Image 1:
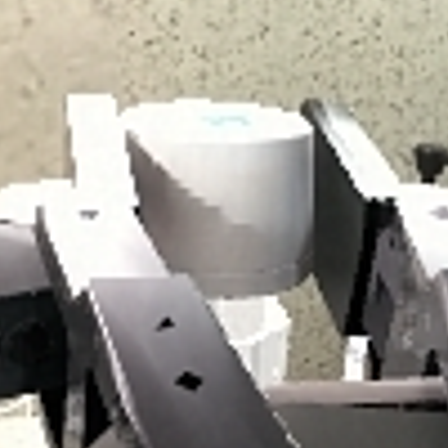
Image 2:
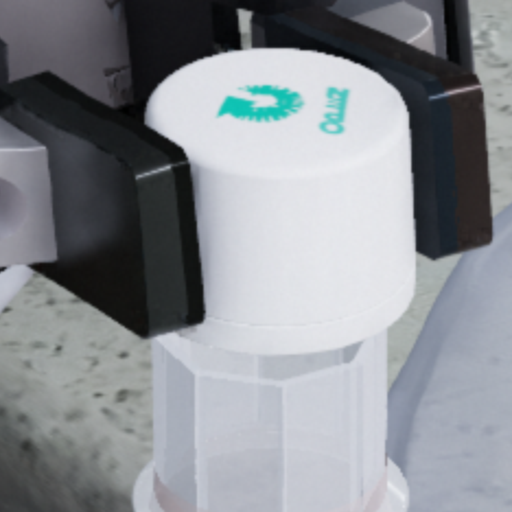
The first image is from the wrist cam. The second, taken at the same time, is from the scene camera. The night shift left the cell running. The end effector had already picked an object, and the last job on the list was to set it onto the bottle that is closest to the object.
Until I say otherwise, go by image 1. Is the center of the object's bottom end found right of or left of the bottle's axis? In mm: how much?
0 mm
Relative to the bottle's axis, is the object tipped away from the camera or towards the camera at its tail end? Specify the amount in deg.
2° away
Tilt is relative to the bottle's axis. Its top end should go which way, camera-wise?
Toward the camera.
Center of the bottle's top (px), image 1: [203, 310]
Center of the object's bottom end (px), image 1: [207, 264]
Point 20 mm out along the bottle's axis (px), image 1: [212, 188]
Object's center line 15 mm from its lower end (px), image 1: [212, 170]
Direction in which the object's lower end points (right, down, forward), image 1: [-0.03, 0.99, 0.12]
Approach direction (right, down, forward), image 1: [-0.04, 0.99, 0.17]
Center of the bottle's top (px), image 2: [269, 328]
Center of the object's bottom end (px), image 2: [273, 283]
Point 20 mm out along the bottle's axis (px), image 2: [268, 175]
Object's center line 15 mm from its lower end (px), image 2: [276, 169]
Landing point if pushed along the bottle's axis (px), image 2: [273, 336]
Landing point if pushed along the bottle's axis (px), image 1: [204, 305]
